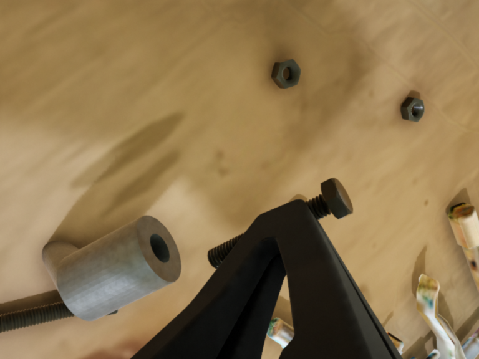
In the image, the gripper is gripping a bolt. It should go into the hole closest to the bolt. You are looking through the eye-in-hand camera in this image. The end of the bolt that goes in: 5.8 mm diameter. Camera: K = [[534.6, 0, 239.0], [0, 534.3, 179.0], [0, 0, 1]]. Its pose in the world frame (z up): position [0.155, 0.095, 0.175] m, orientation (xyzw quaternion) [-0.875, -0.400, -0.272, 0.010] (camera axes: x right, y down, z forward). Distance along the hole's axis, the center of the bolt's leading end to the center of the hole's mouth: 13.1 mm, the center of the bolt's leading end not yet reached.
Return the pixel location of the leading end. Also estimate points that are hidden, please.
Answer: [212, 259]

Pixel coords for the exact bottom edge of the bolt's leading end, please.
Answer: [217, 269]

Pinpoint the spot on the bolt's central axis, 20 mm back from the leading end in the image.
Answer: [273, 229]

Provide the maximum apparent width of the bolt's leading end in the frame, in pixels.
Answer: 21

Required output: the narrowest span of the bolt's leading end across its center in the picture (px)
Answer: 10

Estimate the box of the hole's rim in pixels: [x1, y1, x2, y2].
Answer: [150, 233, 169, 262]

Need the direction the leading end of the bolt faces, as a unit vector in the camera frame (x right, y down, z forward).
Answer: [-0.82, 0.45, 0.35]

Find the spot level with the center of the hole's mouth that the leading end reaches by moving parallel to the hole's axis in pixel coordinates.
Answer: [174, 278]

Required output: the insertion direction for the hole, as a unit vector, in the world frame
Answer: [0.00, -0.82, -0.57]

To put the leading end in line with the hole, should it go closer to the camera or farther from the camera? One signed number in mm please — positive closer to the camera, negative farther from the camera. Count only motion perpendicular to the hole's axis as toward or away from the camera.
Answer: 0.2

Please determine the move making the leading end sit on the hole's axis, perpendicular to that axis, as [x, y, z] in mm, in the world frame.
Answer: [-8.0, 3.0, -4.3]

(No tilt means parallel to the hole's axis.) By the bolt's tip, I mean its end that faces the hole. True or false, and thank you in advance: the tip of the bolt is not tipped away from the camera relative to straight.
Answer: False

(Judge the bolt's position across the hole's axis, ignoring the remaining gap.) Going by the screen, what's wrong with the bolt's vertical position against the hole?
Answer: It's low

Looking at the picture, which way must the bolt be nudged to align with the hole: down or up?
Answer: Up

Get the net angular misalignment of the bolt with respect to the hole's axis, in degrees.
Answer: 3.9
